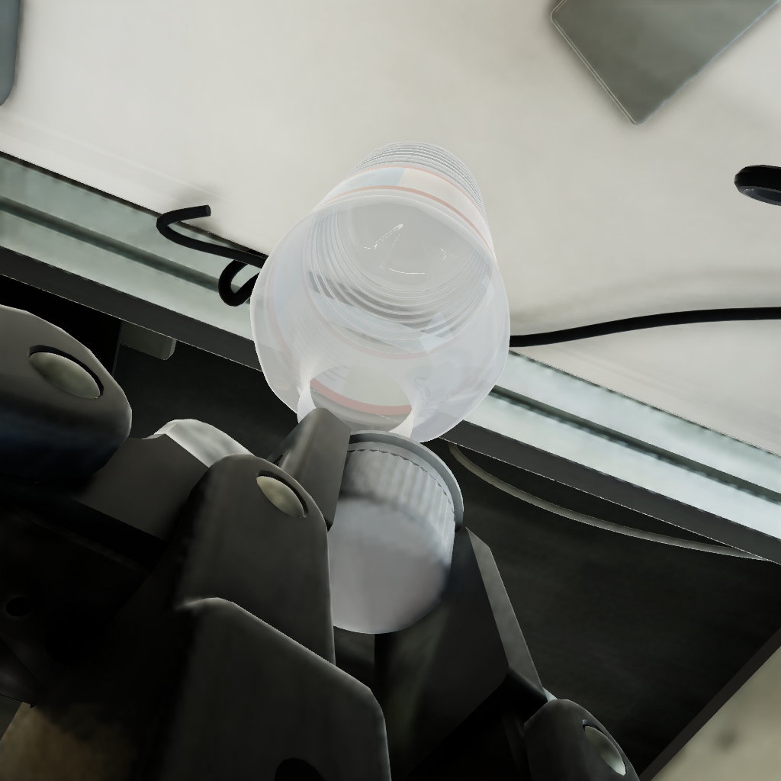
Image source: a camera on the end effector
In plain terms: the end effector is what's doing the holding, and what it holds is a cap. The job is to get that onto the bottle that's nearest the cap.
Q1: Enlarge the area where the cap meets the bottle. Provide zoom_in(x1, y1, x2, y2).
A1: zoom_in(180, 240, 620, 680)
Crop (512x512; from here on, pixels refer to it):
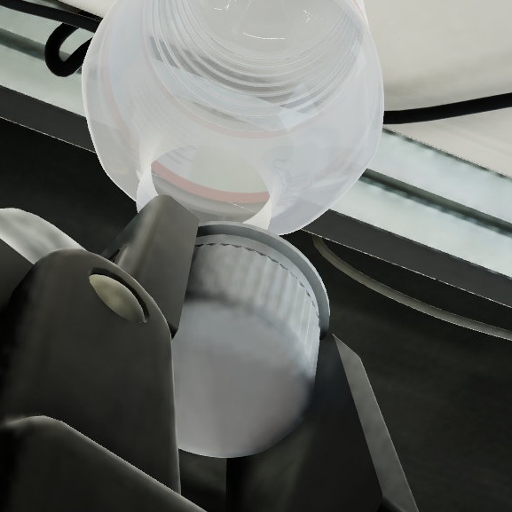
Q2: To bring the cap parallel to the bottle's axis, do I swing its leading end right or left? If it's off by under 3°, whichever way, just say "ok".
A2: Left
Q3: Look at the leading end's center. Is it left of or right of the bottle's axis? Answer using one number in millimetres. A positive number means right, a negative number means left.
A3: 7.5
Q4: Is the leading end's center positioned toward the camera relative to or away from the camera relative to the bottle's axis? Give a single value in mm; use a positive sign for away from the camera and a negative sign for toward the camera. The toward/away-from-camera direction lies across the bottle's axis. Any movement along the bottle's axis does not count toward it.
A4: 2.8
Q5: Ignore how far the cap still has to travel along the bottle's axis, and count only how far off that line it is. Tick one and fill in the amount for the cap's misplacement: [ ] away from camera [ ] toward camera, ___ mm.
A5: Away from camera, 2.8 mm
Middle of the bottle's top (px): (212, 173)
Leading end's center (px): (232, 305)
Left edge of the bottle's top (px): (147, 159)
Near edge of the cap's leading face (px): (252, 223)
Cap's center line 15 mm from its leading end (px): (209, 375)
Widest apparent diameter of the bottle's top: 133 px
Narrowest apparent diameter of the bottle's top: 116 px
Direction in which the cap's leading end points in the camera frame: [0.17, -0.42, 0.89]
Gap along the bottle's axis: 32.1 mm
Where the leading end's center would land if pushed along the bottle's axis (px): (250, 196)
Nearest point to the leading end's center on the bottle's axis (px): (183, 277)
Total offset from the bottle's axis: 8.0 mm
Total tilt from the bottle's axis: 5°
